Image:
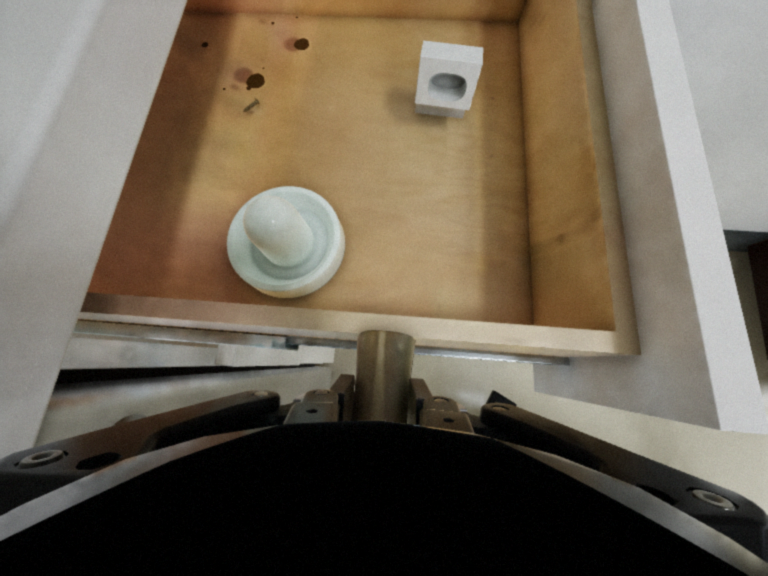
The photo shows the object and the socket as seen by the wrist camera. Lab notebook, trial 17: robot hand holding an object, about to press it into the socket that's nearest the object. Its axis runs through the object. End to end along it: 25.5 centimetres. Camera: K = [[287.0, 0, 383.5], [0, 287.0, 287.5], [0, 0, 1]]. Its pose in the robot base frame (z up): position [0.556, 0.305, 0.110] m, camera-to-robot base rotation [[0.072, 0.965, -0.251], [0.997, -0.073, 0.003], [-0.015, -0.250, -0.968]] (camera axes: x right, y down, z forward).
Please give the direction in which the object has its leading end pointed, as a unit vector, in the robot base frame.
[-0.89, 0.14, -0.44]

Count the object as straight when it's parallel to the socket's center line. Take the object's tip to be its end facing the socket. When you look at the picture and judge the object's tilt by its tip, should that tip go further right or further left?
The tip should go further right.

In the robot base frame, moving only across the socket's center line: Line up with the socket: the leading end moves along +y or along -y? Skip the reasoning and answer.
+y

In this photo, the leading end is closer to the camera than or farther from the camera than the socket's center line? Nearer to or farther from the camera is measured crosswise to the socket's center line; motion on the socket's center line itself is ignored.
Farther

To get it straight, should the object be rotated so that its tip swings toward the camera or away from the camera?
Toward the camera

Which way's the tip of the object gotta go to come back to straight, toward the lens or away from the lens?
Toward

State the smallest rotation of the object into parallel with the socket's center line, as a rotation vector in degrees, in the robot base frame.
[4, 13, -4]

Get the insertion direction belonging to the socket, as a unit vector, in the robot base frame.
[-0.95, 0.23, -0.22]

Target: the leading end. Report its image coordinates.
[386, 338]

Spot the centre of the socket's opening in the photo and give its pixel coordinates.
[447, 87]

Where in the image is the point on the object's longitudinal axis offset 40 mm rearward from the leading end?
[379, 412]

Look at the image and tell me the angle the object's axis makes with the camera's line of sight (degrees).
60°

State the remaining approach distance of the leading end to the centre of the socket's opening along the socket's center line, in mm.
227.9 mm

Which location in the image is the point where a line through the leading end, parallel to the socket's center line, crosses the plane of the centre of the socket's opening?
[426, 102]
